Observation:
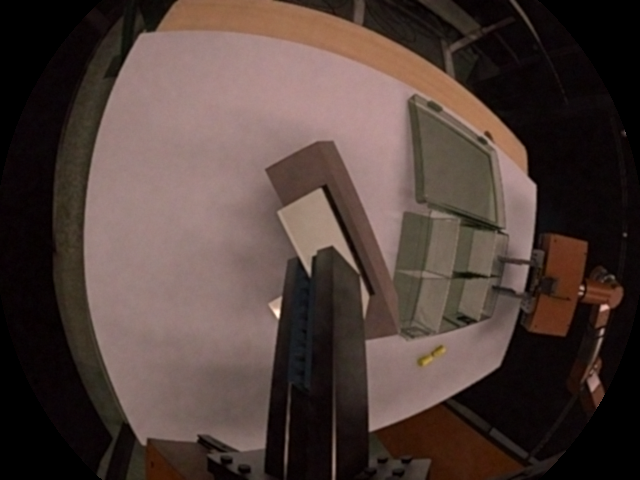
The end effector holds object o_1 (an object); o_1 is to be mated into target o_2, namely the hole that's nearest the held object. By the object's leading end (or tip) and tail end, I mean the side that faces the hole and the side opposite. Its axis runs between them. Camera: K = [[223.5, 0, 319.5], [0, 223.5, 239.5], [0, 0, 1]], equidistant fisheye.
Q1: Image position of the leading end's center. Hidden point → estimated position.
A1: (346, 247)
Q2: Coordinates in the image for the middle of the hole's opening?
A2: (350, 246)
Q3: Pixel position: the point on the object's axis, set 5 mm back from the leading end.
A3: (344, 251)
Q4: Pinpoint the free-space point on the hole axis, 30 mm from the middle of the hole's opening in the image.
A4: (340, 281)
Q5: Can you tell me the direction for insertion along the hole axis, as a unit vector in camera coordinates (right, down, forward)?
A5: [0.24, -0.42, 0.87]
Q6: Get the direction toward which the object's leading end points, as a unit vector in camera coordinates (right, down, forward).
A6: [0.30, -0.40, 0.87]
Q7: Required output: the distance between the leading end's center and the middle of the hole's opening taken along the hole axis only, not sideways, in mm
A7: 3 mm
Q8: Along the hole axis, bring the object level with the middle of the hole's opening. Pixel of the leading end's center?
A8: (347, 244)
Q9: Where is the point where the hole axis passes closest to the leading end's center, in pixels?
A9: (349, 249)
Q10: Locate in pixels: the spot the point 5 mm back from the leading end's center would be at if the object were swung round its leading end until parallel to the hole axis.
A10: (345, 252)
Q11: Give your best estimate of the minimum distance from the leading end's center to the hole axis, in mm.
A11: 2 mm
